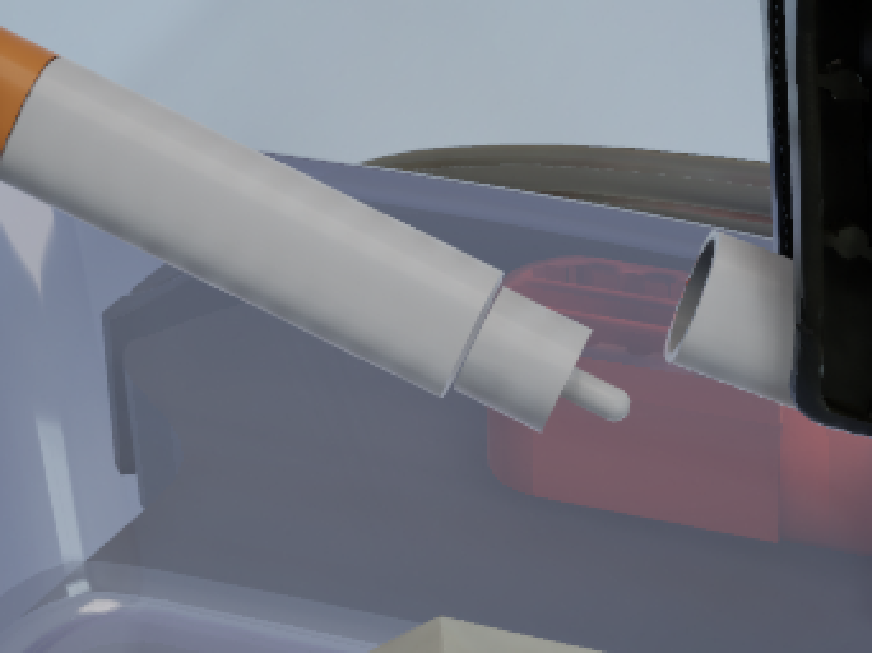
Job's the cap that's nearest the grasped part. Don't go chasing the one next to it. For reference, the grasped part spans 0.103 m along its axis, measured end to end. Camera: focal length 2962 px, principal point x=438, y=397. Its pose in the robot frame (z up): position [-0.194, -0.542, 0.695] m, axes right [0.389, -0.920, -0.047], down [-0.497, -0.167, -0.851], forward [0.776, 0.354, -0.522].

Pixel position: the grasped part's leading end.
x=629, y=411
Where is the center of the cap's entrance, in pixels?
x=691, y=296
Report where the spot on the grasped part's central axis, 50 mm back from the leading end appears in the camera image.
x=133, y=168
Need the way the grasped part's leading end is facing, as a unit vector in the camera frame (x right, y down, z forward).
[0.90, 0.44, -0.04]
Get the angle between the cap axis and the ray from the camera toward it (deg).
82°
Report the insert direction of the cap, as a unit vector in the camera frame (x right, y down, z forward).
[0.94, 0.35, 0.08]
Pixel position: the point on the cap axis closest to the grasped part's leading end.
x=673, y=289
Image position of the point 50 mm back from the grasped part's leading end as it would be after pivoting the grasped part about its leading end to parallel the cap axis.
x=104, y=217
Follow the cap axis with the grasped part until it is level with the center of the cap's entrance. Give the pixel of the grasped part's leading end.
x=647, y=418
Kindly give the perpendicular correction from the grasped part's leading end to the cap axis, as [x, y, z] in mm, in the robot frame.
[7.8, -1.5, 8.8]
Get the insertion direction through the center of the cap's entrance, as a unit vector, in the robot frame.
[0.25, -0.89, -0.38]
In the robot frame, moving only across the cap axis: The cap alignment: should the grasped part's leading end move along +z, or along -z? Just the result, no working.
+z
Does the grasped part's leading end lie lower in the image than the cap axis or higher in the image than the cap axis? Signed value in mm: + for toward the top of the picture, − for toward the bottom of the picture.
-11.8
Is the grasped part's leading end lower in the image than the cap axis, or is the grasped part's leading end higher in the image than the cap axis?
lower
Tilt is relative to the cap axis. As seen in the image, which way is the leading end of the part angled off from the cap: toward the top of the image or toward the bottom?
bottom
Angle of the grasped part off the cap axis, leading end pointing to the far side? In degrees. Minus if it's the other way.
-7
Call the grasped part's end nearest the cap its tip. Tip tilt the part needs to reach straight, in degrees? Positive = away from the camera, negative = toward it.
+7°
